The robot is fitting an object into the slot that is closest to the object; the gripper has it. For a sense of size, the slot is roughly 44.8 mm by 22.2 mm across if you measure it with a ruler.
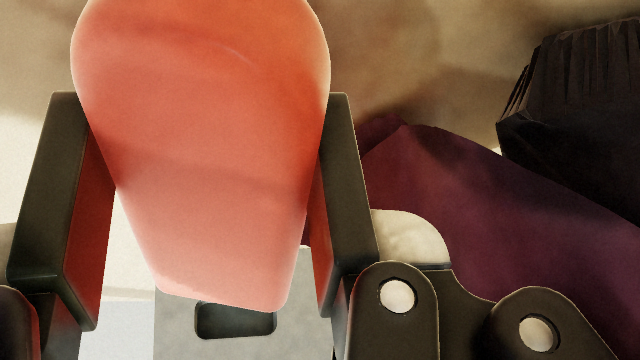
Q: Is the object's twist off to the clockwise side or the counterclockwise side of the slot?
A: clockwise

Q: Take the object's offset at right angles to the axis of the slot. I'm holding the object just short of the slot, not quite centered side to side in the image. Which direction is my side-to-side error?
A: Leftward.

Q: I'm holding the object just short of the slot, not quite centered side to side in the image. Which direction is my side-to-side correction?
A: Rightward.

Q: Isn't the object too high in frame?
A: Yes

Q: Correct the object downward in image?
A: Yes

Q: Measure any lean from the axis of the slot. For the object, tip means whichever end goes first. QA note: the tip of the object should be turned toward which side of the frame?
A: Left

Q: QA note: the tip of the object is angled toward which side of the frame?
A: Right

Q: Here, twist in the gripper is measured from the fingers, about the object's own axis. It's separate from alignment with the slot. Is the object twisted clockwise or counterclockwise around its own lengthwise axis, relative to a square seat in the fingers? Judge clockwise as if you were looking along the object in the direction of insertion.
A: clockwise

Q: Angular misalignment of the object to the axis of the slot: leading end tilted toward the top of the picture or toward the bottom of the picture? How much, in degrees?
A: down, 9.0 deg

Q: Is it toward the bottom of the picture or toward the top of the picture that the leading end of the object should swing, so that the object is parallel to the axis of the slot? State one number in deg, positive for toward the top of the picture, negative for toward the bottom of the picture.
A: 9.0
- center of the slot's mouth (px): [236, 316]
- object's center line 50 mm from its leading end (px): [219, 205]
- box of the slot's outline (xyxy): [194, 294, 276, 339]
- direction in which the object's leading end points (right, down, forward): [-0.13, 0.48, 0.87]

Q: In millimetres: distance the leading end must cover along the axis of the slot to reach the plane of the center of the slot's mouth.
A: Unclear from nearly end-on: probably 120 to 150 mm. A side view would help.
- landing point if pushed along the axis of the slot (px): [227, 311]
